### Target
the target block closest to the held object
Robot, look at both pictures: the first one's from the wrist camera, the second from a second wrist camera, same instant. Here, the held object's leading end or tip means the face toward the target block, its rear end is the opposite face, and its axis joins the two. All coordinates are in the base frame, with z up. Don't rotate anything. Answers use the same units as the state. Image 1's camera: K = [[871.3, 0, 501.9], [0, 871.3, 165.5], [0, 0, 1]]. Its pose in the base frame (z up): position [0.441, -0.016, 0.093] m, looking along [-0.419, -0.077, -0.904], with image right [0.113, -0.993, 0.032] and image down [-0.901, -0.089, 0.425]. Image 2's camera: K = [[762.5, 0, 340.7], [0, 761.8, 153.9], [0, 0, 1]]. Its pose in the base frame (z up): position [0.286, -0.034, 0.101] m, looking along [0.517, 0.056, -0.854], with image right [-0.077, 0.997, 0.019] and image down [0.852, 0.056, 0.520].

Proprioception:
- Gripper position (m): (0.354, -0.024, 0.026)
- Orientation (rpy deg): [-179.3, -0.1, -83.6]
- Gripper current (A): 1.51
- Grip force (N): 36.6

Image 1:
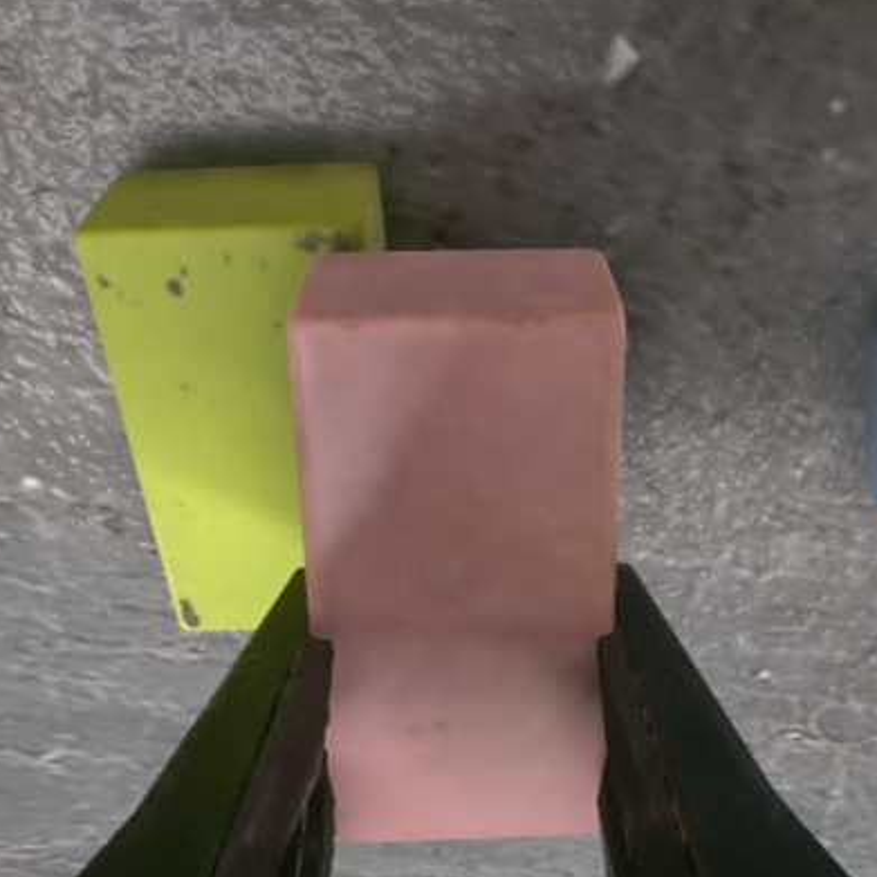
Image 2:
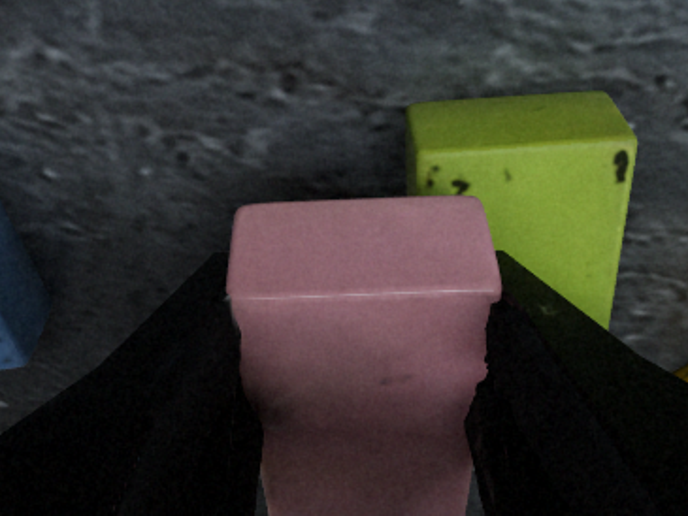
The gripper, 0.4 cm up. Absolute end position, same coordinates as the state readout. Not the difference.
(0.354, -0.024, 0.030)
